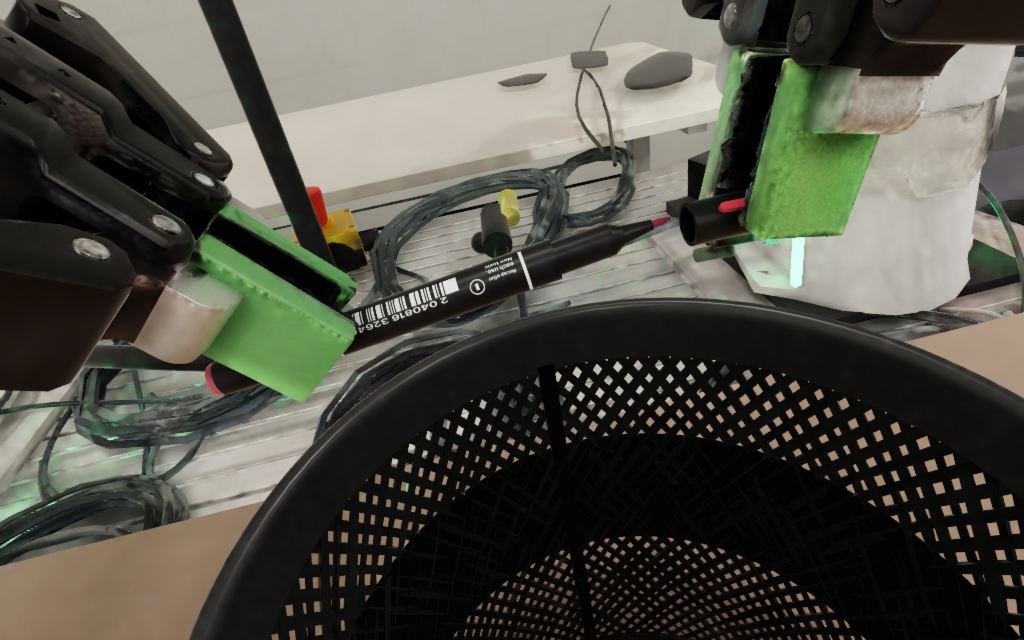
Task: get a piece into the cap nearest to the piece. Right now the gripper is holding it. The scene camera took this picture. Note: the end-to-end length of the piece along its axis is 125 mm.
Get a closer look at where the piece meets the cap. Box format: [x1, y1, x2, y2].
[550, 150, 720, 320]
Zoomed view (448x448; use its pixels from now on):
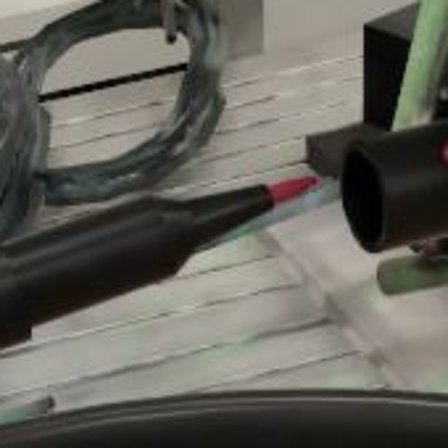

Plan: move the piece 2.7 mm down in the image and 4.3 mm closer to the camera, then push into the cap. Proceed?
No. Tilt the piece's tail end 6° up in the image and 3° closer to the camera, pivoting on its leading end. Then make that move, and push it straight in.

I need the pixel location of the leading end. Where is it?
(318, 178)

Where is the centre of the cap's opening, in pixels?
(362, 197)

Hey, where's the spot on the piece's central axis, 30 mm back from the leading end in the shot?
(23, 283)

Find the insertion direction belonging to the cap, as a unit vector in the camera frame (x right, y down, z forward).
[0.97, -0.23, 0.04]

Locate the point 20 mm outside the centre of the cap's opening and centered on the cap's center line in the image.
(156, 246)

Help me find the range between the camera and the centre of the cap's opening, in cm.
14.6 cm

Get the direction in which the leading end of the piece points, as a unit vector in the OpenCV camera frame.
[0.94, -0.33, -0.03]

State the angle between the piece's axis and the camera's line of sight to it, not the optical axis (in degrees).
73°

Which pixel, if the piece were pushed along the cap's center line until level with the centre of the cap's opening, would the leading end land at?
(340, 173)

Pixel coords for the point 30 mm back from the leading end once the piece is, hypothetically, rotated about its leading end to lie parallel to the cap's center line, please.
(15, 249)
